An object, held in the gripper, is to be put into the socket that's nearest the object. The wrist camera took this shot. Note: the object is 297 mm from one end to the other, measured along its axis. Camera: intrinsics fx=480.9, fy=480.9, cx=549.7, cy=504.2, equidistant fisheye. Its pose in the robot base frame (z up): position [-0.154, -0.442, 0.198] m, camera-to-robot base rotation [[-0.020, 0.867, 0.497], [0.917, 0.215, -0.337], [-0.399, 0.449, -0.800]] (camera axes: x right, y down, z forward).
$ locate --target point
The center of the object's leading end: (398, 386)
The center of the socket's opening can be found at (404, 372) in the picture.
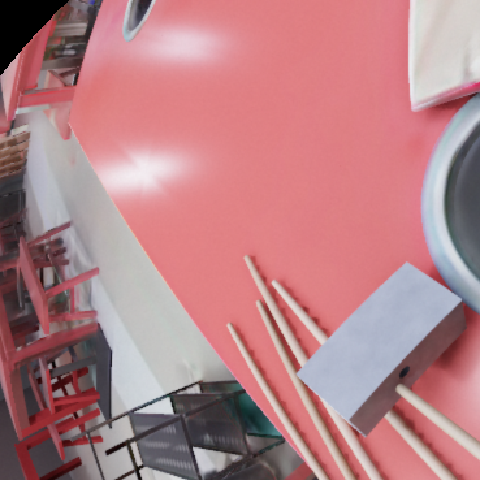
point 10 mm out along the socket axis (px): (420, 384)
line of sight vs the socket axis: 64.5°
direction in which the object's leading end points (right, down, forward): [-0.78, -0.61, 0.12]
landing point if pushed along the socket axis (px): (395, 384)
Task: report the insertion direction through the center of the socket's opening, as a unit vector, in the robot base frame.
[-0.51, -0.86, 0.00]
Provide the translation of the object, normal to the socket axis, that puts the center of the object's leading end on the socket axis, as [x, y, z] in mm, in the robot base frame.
[-4.7, 2.8, -3.8]
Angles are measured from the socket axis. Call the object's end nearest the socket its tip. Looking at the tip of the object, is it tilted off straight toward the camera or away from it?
Away
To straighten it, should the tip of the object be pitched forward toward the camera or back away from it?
The tip should be pitched forward toward the camera.
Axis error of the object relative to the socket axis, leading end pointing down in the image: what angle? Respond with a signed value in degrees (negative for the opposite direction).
0.8
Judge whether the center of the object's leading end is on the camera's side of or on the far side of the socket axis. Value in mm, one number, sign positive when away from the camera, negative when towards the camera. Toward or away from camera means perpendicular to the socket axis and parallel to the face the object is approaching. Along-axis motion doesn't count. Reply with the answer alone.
0.2
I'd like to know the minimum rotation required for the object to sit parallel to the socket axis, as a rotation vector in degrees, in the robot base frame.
[-3, 2, -3]
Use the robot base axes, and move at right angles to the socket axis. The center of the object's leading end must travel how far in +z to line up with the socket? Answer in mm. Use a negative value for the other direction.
-3.8
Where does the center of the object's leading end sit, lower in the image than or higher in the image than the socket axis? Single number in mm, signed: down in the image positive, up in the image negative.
6.7
